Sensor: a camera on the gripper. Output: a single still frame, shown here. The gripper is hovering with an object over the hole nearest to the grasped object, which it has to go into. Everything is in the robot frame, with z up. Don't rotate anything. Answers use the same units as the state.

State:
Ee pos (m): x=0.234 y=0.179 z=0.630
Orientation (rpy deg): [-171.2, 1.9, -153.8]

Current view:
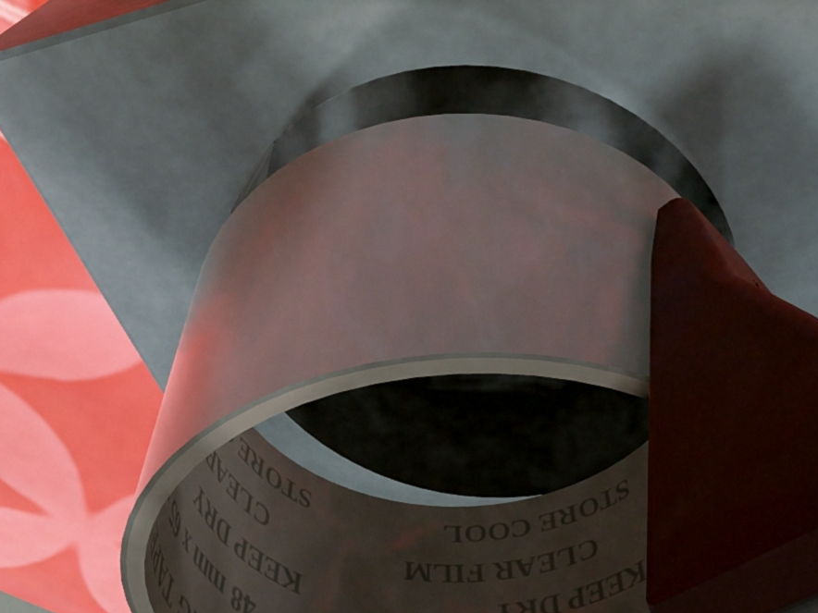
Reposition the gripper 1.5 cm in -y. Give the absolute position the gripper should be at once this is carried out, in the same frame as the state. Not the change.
x=0.234 y=0.164 z=0.630
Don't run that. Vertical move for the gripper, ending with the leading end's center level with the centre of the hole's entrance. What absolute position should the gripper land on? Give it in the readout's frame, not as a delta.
x=0.234 y=0.179 z=0.621
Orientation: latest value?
[-171.2, 1.9, -153.8]
